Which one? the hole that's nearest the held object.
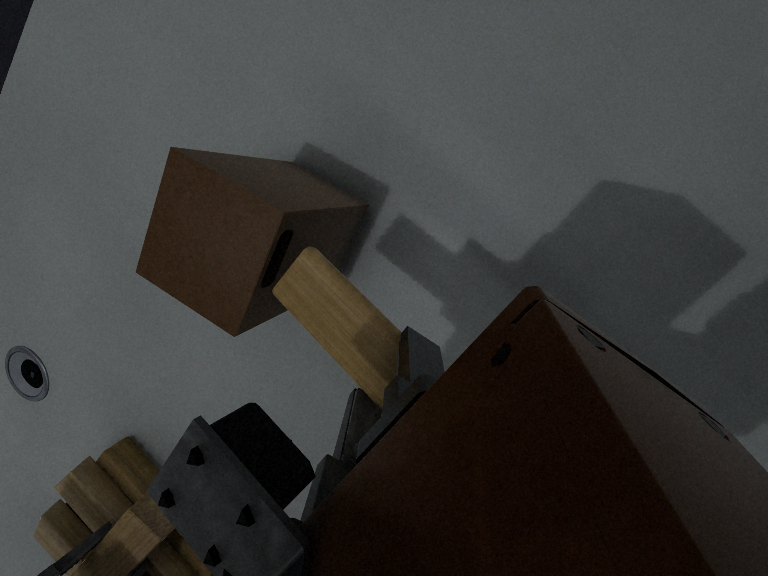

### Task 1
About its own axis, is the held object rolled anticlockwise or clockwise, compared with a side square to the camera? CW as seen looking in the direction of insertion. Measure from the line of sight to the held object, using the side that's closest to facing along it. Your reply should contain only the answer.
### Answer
Anticlockwise

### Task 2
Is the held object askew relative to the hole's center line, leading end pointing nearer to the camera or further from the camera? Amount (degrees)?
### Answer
5° further

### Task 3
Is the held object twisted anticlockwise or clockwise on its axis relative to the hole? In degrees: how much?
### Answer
10° clockwise

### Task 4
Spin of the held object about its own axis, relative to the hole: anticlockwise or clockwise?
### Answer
Clockwise

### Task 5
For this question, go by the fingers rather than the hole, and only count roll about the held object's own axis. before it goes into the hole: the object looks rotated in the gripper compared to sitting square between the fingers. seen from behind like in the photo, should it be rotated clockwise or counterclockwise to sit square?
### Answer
counterclockwise

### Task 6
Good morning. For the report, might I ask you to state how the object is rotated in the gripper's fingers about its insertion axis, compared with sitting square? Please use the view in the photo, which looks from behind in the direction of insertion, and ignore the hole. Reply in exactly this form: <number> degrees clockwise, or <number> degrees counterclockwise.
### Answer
10 degrees clockwise

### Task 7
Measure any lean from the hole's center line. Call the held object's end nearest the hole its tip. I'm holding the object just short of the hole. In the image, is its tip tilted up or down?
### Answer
Up

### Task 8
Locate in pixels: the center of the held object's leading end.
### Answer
(292, 269)

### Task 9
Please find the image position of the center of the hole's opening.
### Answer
(277, 259)

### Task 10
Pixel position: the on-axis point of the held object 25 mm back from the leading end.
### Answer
(329, 306)

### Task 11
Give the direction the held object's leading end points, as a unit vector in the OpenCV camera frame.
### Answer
[-0.70, -0.67, 0.26]

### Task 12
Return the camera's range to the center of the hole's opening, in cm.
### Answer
20.5 cm

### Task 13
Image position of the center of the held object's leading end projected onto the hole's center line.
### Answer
(294, 269)

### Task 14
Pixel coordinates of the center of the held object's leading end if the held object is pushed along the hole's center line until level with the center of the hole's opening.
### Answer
(274, 258)

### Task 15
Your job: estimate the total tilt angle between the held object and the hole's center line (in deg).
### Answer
14
